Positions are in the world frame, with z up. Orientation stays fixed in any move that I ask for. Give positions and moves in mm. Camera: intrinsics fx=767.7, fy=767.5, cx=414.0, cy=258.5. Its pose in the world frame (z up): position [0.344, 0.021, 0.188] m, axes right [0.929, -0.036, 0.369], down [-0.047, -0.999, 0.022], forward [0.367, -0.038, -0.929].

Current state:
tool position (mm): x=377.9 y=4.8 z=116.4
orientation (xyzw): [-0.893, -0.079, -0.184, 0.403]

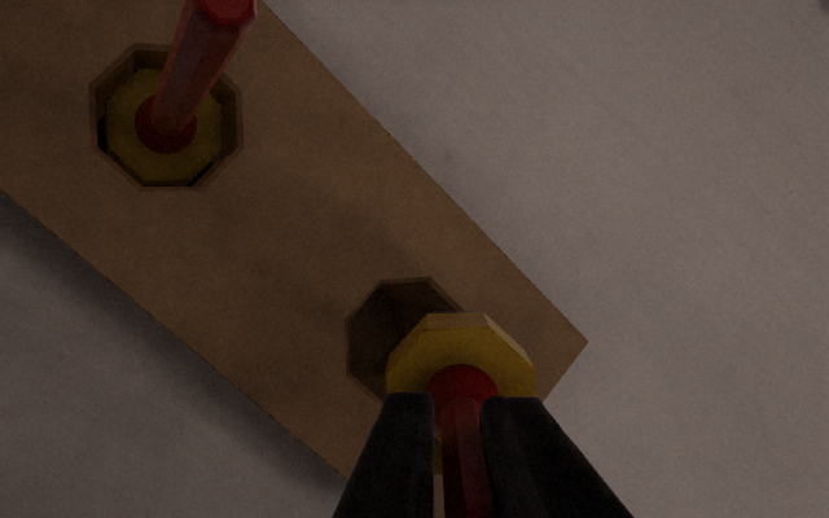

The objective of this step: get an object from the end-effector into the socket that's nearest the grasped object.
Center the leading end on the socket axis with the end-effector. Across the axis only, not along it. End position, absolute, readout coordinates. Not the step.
x=376.2 y=4.8 z=116.4

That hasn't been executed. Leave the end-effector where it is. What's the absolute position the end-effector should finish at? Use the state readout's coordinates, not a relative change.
x=377.9 y=4.8 z=116.4
